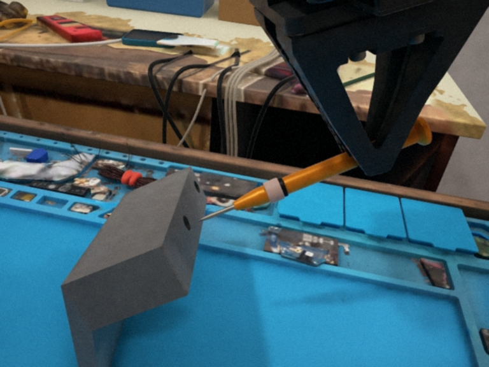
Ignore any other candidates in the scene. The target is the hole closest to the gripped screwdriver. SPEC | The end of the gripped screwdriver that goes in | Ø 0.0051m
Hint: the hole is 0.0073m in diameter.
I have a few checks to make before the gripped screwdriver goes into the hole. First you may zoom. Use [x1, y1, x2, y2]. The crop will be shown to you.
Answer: [160, 180, 270, 290]
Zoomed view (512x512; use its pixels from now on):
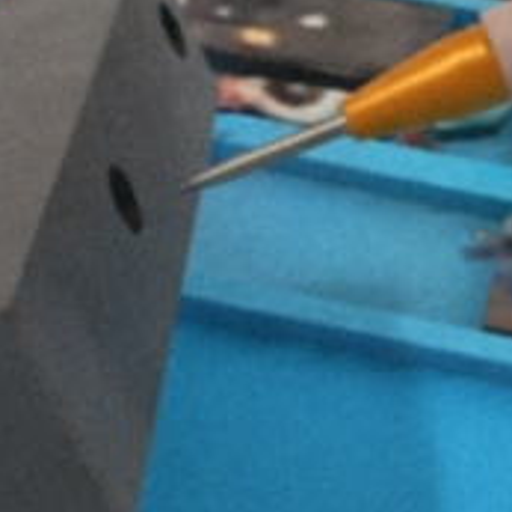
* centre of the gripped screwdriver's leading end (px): (180, 190)
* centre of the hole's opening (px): (125, 199)
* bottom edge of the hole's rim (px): (139, 234)
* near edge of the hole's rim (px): (115, 203)
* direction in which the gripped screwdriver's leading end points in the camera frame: [-0.93, 0.38, 0.04]
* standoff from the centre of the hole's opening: 5 mm
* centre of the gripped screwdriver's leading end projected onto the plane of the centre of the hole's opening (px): (138, 206)
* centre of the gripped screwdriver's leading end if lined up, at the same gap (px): (168, 182)
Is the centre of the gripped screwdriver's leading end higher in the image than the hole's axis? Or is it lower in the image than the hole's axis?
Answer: lower
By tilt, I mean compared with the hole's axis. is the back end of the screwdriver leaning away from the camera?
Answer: yes
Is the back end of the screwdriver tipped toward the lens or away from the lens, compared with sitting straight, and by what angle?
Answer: Away from the lens, 6°
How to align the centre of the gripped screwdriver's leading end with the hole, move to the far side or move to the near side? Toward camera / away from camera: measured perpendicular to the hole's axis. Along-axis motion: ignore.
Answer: near side
